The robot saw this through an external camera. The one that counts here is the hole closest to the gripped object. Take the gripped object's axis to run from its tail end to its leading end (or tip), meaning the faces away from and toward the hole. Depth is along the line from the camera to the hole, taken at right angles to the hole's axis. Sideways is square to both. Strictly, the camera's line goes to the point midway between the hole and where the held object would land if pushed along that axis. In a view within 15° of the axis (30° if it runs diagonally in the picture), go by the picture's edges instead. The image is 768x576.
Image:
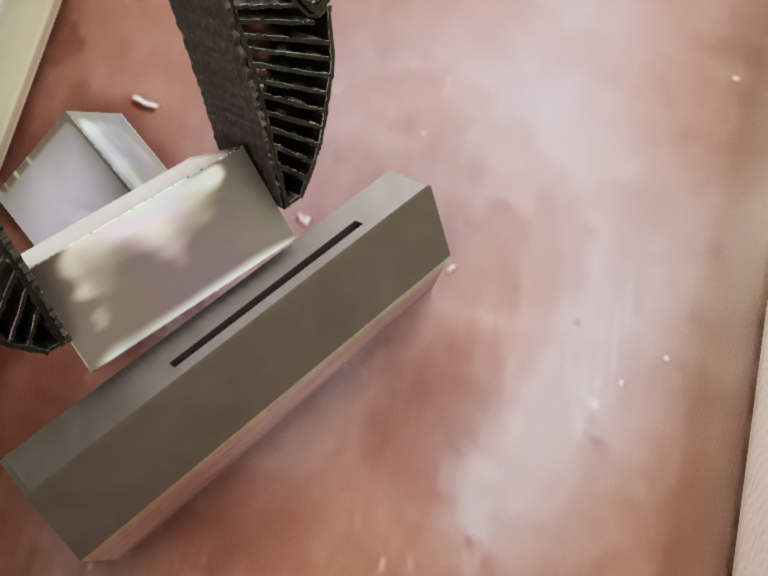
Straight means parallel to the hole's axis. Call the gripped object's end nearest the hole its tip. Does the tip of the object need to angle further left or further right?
Further left

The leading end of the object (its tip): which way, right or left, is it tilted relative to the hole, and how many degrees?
Right, 3.2°

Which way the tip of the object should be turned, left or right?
It should be turned to the left.

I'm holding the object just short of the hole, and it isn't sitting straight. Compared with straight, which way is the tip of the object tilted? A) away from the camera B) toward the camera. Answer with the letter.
B

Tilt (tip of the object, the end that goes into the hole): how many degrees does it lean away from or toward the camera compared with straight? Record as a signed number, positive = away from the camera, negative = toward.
-20.8°

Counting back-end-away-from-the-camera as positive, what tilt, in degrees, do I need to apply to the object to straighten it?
-20.8 degrees

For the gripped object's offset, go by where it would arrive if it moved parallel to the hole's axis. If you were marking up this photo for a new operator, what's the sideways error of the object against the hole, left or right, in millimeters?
Left, 16.0 mm

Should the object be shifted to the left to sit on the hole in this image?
No
